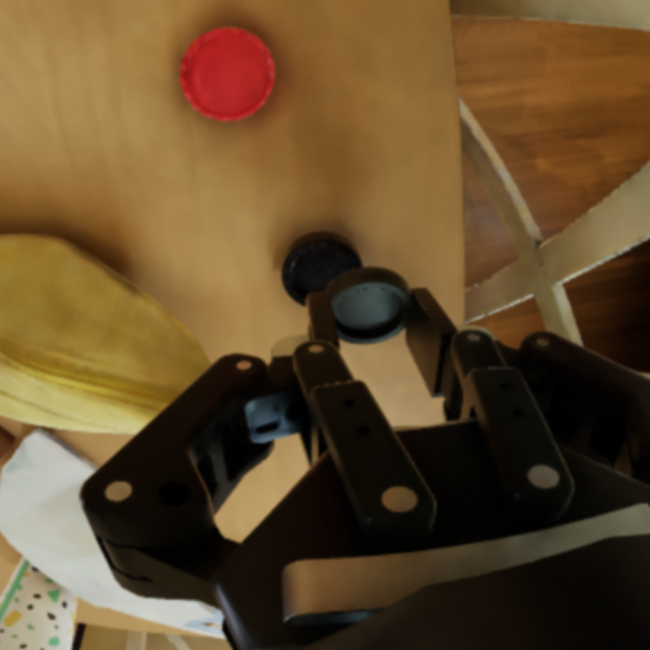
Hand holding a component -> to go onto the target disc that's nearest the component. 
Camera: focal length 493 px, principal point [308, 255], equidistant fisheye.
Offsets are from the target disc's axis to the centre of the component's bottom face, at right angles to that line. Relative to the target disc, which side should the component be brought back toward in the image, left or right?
Left
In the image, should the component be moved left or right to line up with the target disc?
Left
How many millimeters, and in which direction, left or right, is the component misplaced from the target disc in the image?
15 mm, right
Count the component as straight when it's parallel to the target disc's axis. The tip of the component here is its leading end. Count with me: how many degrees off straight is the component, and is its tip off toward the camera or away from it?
11 degrees, toward the camera.
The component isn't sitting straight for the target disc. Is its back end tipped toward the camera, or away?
Away
